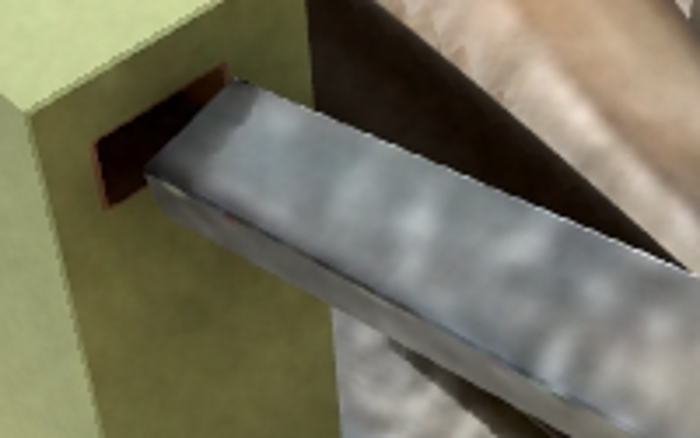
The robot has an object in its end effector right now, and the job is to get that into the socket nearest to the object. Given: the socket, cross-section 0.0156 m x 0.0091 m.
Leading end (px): x=192, y=143
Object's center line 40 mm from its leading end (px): x=530, y=306
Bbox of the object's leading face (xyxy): [140, 69, 242, 215]
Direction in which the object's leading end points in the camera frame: [-0.81, -0.43, 0.41]
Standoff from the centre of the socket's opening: 2.3 mm
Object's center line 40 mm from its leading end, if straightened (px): x=470, y=369
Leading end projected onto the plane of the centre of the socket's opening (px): x=178, y=131
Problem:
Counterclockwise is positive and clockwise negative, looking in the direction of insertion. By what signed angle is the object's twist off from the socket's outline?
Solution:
+12°
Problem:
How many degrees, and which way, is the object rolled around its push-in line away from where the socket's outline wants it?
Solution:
12° counterclockwise.
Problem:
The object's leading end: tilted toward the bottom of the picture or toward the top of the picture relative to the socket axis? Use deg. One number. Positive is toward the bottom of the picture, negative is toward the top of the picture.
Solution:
11
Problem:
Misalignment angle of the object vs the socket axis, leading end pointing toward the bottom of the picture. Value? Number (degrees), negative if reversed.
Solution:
11
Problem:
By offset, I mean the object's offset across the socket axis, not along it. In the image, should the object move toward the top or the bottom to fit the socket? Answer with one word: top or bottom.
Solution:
bottom
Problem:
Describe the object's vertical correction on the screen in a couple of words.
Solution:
Move it down
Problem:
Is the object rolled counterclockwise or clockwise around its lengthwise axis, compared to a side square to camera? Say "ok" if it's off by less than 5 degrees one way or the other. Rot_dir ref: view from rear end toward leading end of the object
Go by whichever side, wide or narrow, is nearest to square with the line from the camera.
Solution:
Clockwise
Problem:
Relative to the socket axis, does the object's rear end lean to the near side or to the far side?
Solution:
Far side
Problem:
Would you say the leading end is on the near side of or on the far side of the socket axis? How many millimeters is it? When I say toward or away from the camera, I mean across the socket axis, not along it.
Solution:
Far side, 1.0 mm
